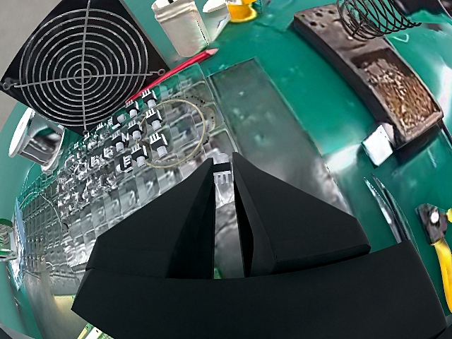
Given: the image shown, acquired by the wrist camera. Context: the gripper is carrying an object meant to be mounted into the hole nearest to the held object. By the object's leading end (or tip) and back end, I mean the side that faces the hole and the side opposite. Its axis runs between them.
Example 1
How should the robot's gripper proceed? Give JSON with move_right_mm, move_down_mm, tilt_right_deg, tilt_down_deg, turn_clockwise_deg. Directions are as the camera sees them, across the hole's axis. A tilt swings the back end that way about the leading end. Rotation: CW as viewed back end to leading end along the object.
{"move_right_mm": 1.1, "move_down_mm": 1.1, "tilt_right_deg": -1, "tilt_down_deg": 1, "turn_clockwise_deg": 0}
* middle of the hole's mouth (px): (231, 178)
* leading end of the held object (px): (225, 172)
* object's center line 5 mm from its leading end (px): (223, 170)
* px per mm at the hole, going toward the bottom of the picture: 1.6
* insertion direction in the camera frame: [0.25, 0.26, 0.93]
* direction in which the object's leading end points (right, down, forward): [0.24, 0.29, 0.93]
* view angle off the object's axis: 21°
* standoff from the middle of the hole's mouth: 10.5 mm
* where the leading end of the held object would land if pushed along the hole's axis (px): (229, 177)
